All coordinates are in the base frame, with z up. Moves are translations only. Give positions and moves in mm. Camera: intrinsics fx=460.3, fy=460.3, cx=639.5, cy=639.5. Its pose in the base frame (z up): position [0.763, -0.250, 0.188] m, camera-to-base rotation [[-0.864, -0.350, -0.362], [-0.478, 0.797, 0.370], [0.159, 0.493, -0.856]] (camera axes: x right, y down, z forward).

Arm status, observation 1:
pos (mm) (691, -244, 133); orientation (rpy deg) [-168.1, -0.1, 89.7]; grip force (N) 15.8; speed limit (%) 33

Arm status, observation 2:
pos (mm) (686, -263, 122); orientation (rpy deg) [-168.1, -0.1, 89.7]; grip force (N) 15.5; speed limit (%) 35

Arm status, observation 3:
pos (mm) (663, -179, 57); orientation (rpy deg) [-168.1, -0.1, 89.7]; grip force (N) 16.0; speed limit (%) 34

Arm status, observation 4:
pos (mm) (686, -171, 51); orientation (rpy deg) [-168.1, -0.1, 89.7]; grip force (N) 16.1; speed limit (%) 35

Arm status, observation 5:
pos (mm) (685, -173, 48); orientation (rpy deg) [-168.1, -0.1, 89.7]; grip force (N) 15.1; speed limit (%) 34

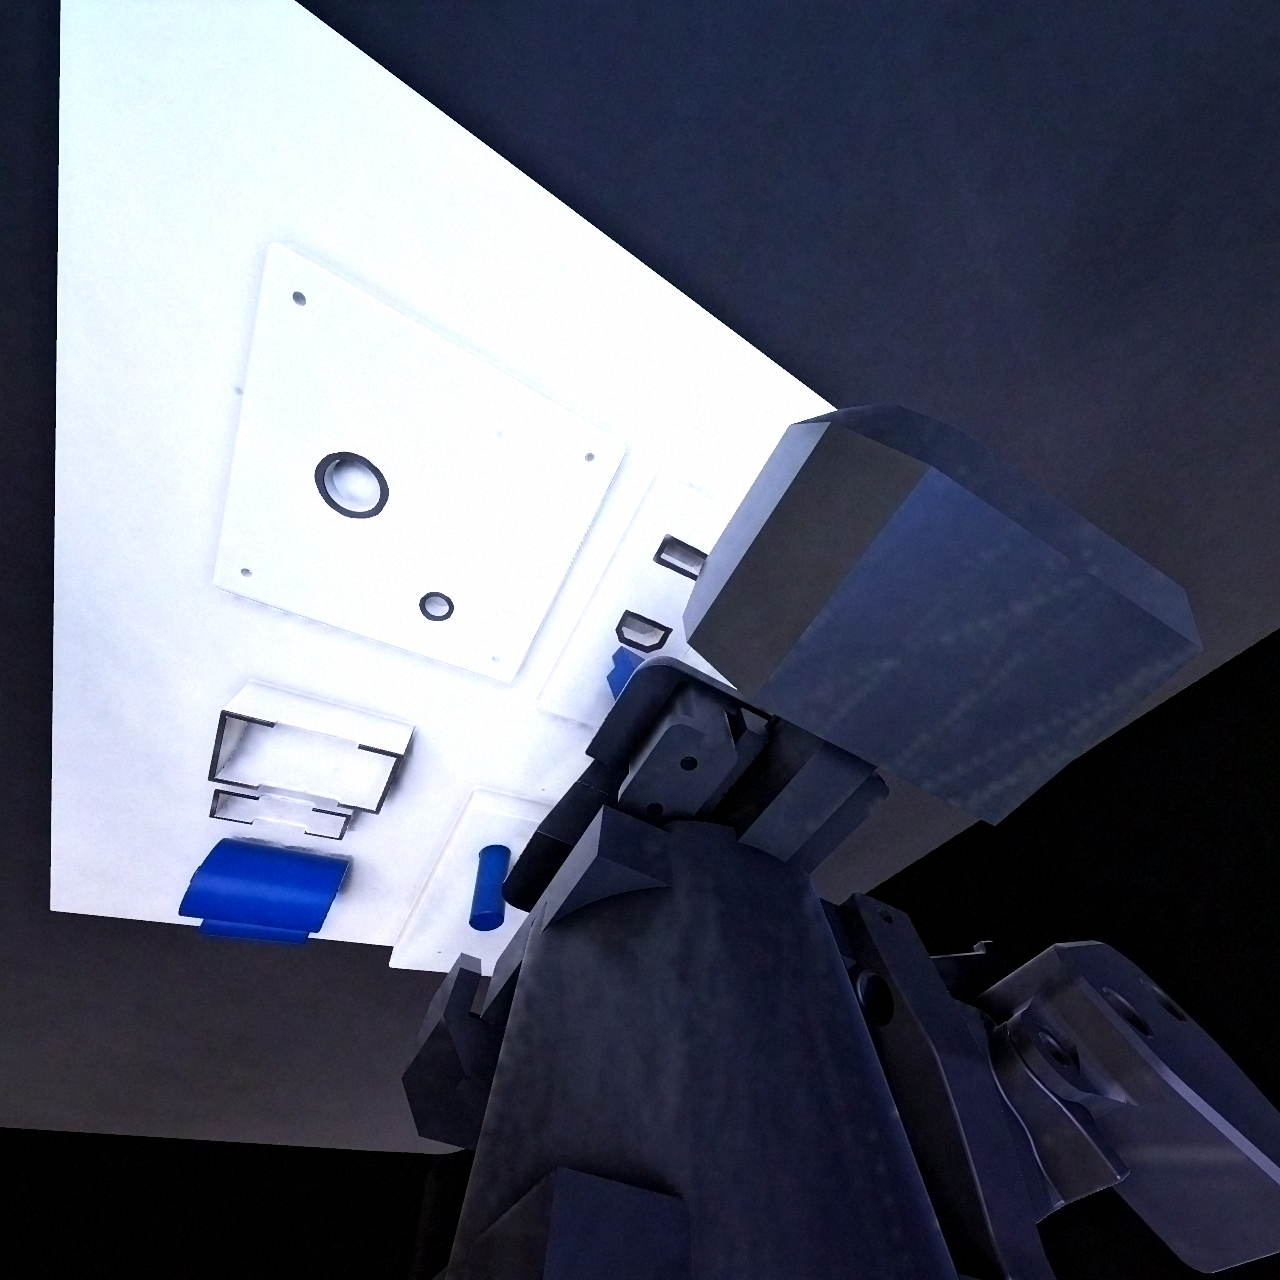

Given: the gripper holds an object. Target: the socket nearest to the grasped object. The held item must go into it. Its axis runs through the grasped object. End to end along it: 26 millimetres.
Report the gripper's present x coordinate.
685

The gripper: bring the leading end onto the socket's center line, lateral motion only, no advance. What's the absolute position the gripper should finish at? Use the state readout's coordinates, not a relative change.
(679, -179, 48)

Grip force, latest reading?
15.1 N

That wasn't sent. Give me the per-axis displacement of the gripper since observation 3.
(22, 6, -9)
